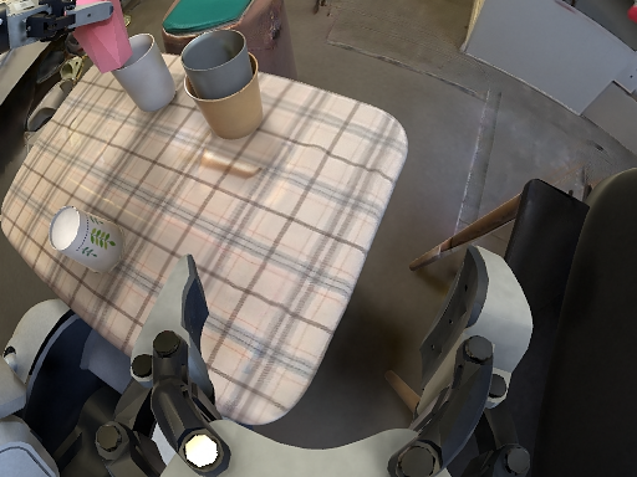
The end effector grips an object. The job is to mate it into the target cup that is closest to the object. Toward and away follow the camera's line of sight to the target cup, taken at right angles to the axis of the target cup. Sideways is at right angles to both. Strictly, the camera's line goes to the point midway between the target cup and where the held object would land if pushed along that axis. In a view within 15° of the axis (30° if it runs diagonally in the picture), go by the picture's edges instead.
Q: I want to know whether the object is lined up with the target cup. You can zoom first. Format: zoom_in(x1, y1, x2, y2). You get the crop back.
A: zoom_in(50, 0, 200, 150)
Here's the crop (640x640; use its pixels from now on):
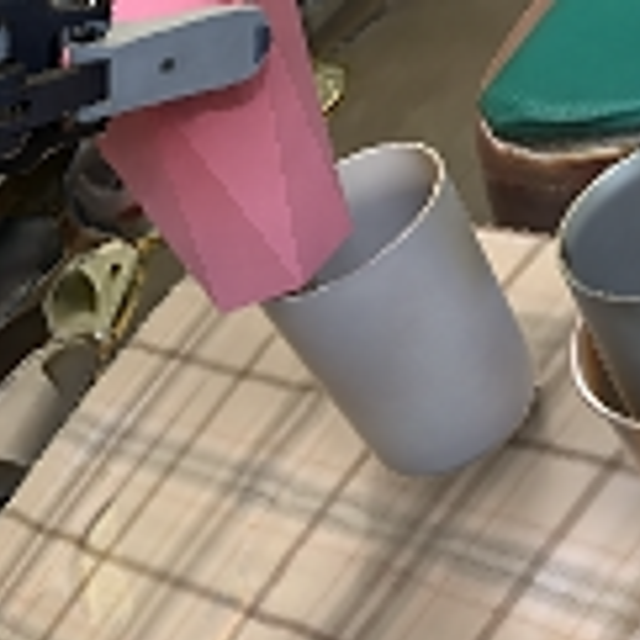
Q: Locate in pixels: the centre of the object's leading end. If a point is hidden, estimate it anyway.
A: (273, 255)
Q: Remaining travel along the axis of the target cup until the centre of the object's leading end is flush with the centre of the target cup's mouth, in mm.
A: 4.8 mm
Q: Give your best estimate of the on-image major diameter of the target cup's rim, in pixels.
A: 226
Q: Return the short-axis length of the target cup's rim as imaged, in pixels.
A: 102
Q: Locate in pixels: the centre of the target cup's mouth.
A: (339, 218)
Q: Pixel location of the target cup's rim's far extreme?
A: (312, 179)
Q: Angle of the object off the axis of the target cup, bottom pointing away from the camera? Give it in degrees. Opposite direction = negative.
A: -0.1
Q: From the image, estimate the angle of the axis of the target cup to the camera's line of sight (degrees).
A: 60.0
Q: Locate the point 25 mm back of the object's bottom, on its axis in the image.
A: (246, 195)
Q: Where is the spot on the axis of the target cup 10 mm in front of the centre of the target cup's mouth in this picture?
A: (326, 197)
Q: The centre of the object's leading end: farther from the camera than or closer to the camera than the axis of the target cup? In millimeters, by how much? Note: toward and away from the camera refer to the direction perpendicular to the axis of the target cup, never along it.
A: Unclear from this view: somewhere between 12.0 mm closer and 4.0 mm farther. A closer look or another angle would help.
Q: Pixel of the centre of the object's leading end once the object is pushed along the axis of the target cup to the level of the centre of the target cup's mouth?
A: (280, 266)
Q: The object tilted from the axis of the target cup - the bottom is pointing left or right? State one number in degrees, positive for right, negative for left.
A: -7.0
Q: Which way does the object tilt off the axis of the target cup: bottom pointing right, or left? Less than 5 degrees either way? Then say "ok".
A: left
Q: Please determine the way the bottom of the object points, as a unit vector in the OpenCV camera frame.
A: [-0.08, 0.36, 0.93]
